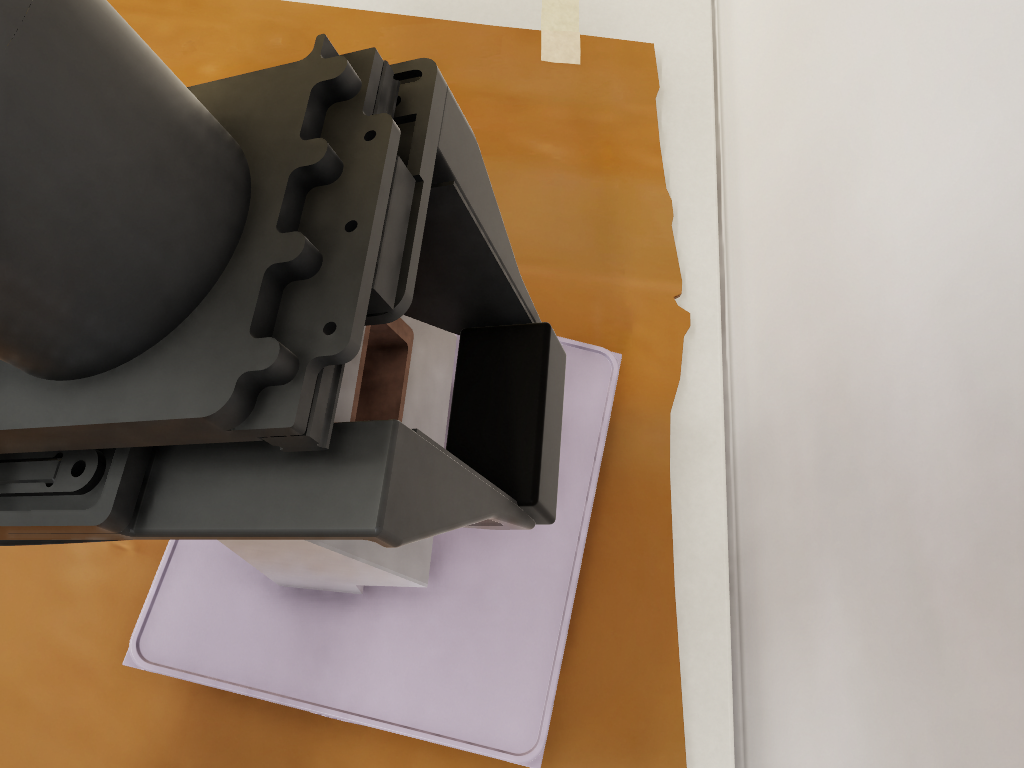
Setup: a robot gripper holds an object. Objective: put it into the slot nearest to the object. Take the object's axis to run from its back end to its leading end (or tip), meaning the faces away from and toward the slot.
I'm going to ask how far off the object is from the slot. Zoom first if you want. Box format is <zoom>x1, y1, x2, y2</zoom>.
<zoom>260, 180, 700, 620</zoom>
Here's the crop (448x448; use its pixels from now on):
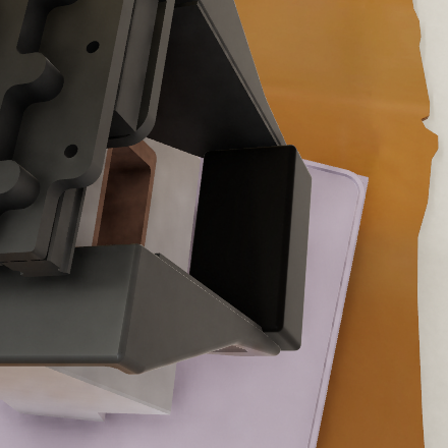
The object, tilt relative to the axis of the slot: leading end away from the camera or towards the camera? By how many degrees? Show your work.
If it were straight, the object would be seen about 66° from end-on
It's seen about 69° from end-on
Its back end leans 69 - 66 = 3° away from the camera, so its leading end points towards the camera
So: Towards, 3°
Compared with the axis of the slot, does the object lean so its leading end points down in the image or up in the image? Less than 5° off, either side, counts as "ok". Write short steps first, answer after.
Leading end at (205, 249)
20 mm back along its center line: (277, 247)
If it were straight, that would be at (276, 246)
The difference has a component of 0.7 px down in the image
At about 3.86 px/mm, that's 0.7 / 3.86 = 0.2 mm
Its back end leans asin(0.2 / 20) = 1° that way, so its leading end points up in the image
So: ok
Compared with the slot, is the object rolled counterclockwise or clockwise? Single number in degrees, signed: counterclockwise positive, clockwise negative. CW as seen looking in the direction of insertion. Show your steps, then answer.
Across its leading end, its midline runs from (194, 341) to (215, 165)
Matched to the slot, that would run from (195, 342) to (214, 164)
So it's rolled about 2° clockwise
So: -2
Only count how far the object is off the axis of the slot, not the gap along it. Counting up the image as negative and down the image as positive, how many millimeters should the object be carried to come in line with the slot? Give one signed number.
-4.0 mm
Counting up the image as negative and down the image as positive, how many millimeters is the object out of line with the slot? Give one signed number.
+4.0 mm
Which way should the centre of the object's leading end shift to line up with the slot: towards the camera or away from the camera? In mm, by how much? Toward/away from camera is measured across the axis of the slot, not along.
Towards, 4.4 mm
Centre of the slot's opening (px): (120, 238)
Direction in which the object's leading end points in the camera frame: [-0.95, 0.05, 0.31]
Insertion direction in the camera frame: [-0.94, 0.06, 0.34]
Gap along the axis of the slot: 22.9 mm
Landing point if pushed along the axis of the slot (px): (129, 252)
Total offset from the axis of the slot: 5.9 mm
